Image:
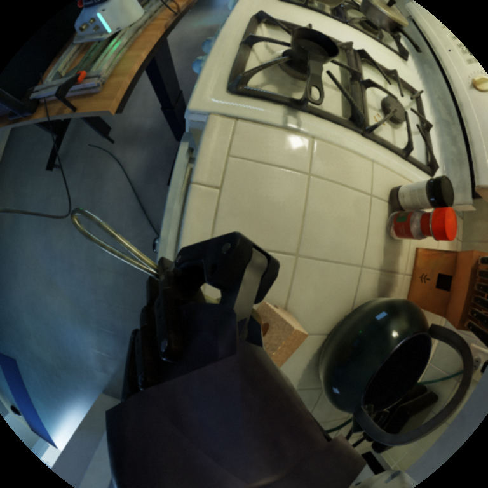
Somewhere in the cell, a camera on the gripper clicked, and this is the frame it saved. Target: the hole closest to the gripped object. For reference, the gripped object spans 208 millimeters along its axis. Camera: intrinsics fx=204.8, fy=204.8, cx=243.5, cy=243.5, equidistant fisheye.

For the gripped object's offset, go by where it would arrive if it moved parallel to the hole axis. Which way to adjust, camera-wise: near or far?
Far.
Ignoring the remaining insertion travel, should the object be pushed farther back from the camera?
Yes.
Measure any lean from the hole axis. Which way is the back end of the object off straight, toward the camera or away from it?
Away from the camera, by 20°.
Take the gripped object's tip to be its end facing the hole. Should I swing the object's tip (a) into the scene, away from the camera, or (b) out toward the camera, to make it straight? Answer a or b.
a
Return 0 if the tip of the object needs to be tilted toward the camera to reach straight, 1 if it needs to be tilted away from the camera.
1
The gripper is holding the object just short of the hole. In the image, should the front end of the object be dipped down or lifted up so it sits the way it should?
up
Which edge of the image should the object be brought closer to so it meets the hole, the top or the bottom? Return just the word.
bottom
